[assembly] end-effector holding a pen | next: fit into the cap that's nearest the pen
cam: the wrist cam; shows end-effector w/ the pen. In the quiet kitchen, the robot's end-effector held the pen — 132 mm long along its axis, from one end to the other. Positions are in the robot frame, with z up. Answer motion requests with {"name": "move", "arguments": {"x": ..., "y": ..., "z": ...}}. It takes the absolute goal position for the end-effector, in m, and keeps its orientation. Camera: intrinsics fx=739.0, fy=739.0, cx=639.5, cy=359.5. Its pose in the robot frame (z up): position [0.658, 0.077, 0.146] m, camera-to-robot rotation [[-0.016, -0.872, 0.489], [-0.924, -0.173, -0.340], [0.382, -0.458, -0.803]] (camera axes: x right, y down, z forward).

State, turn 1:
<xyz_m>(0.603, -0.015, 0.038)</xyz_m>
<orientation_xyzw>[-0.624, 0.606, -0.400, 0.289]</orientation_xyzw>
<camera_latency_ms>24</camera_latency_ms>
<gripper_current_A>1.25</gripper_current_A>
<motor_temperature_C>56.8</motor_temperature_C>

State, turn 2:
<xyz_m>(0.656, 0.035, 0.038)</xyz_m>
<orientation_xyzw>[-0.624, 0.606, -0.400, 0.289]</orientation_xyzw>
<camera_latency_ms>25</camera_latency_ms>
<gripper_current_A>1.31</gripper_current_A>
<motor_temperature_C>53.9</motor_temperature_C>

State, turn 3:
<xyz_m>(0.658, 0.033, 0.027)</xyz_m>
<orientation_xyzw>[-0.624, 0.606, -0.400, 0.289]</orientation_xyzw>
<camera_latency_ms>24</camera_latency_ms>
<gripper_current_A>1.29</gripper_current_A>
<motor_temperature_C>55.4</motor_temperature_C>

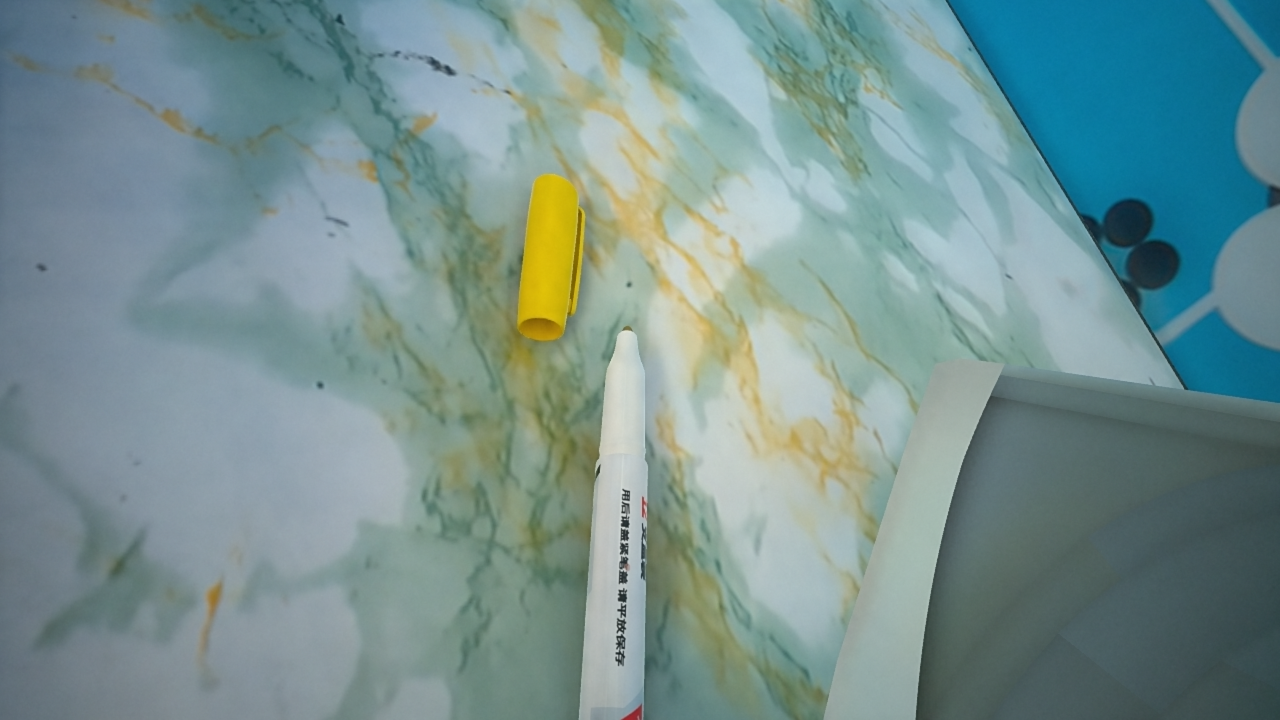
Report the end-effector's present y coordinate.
0.033 m

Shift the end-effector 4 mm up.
{"name": "move", "arguments": {"x": 0.658, "y": 0.033, "z": 0.031}}
